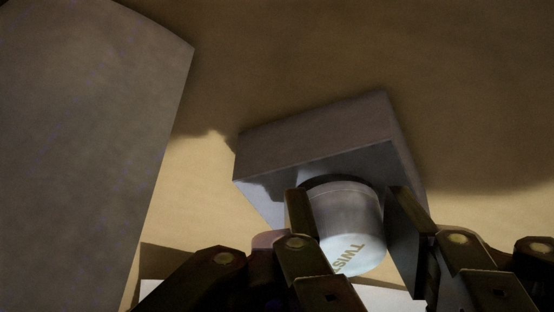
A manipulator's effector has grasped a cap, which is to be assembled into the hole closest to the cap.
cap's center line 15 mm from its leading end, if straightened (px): (336, 242)
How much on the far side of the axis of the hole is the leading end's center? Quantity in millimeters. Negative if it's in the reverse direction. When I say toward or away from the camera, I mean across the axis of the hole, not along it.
-1
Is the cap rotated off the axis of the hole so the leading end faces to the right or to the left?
left
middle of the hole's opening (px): (334, 200)
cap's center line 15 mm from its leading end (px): (342, 241)
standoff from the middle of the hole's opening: 4 mm
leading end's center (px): (335, 207)
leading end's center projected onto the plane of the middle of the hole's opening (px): (335, 199)
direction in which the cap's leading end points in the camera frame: [-0.08, -0.73, 0.68]
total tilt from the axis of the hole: 7.2 degrees
